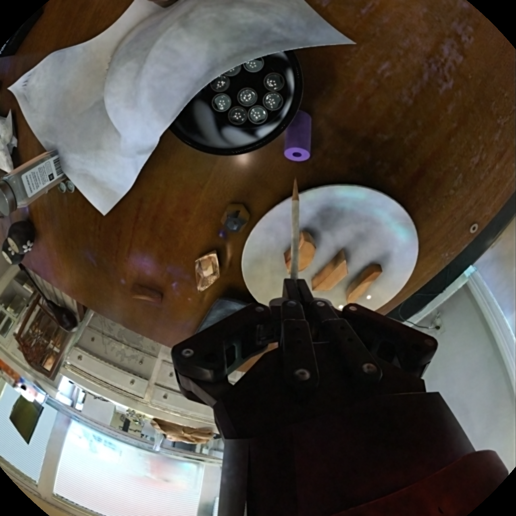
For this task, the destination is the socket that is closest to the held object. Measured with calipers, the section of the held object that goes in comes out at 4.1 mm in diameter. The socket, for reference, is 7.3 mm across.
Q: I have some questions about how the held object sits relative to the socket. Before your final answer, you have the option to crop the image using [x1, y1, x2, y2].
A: [250, 120, 350, 220]
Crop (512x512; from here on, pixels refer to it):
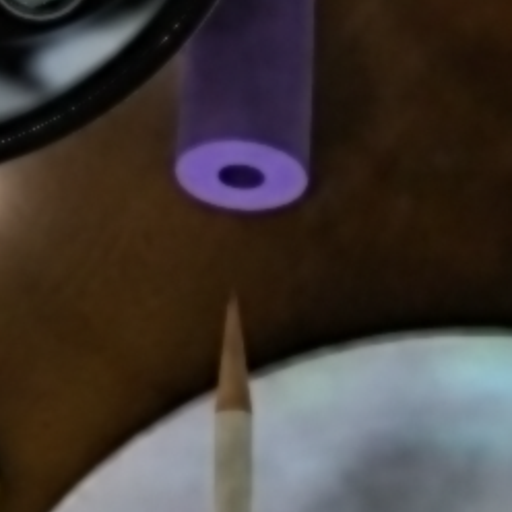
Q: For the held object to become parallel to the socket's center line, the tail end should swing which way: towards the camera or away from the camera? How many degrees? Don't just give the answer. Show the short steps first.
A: Leading end at (232, 288)
20 mm back along its center line: (233, 410)
If it were straight, that would be at (222, 407)
The difference has a component of 2.6 px away from the camera
At about 2.36 px/mm, that's 2.6 / 2.36 = 1.1 mm
Its tail end leans asin(1.1 / 20) = 3° that way, so its leading end points towards the camera
Answer: towards, 3°
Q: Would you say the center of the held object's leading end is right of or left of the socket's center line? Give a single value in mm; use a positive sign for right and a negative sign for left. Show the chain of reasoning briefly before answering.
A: Leading end at (232, 288), socket at (241, 177)
Gap along the axis ≈ 16.4 mm
Pushed straight in, it lands at (239, 199)
Its miss has a component of 0.5 px left
Scale that way ≈ 6.39 px/mm
Offset = 0.5 / 6.39 = 0.1 mm
Answer: -0.1
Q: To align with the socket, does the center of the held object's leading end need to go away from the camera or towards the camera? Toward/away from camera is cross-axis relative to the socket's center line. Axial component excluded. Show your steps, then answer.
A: Leading end at (232, 288), socket at (241, 177)
Gap along the axis ≈ 16.4 mm
Pushed straight in, it lands at (239, 199)
Its miss has a component of 22.9 px away from the camera
Scale that way ≈ 3.24 px/mm
Offset = 22.9 / 3.24 = 7.1 mm
Answer: towards
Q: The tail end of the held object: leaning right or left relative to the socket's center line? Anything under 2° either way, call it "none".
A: right
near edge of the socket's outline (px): (242, 164)
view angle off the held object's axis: 67°
